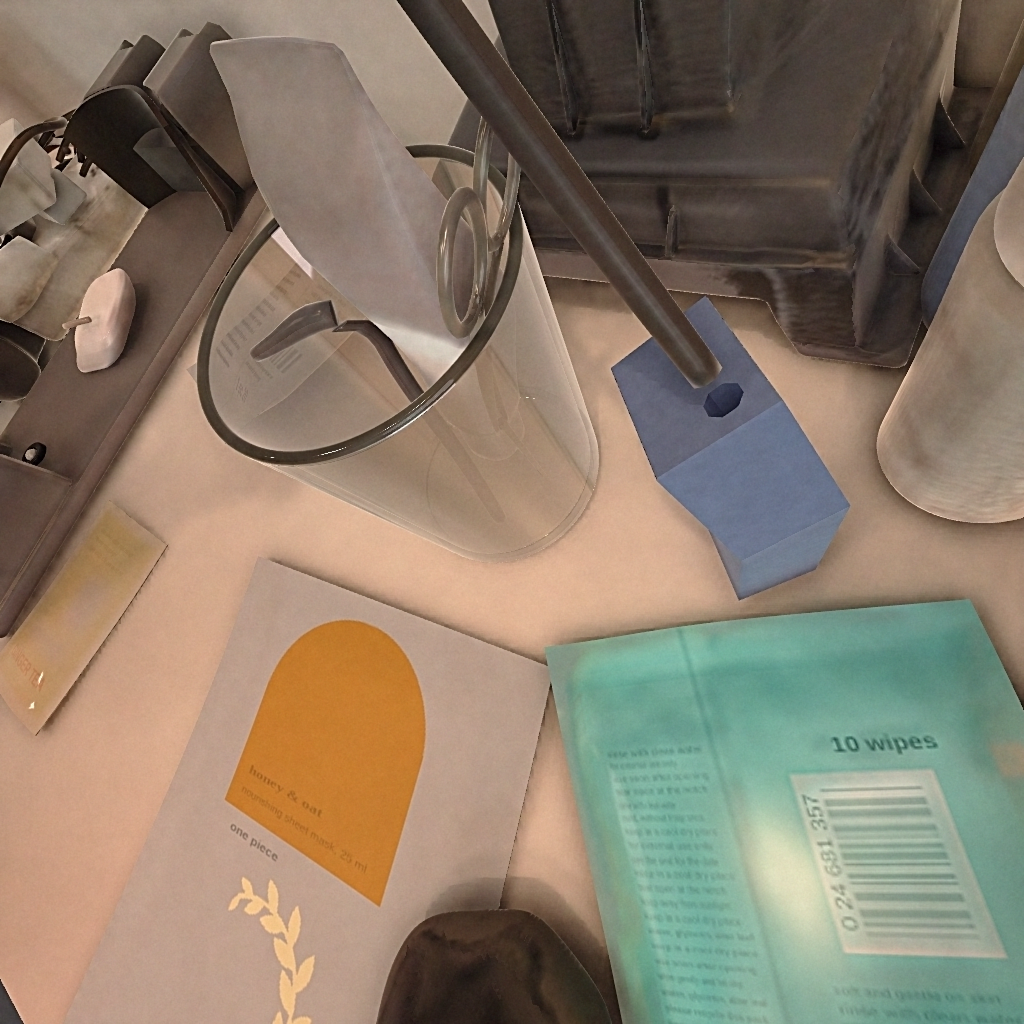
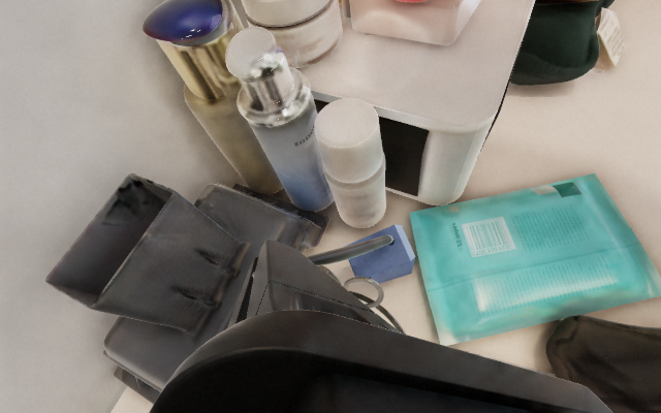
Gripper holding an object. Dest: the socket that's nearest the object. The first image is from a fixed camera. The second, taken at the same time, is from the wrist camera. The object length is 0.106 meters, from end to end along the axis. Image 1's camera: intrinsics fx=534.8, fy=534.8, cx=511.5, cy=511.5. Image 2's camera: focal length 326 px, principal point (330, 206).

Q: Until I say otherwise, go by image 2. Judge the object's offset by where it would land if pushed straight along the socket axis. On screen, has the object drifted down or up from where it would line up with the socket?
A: Up
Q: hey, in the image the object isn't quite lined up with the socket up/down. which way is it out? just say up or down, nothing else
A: up
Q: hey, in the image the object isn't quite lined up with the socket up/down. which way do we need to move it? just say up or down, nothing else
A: down
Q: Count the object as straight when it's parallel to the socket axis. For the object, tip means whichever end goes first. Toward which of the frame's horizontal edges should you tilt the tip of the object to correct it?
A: Toward the bottom edge
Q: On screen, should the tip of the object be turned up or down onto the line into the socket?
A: down
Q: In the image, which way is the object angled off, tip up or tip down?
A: Tip up
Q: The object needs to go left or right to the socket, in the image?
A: Left
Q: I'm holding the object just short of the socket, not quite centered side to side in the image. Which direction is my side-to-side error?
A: Rightward.
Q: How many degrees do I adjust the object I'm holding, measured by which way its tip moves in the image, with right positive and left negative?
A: -11°
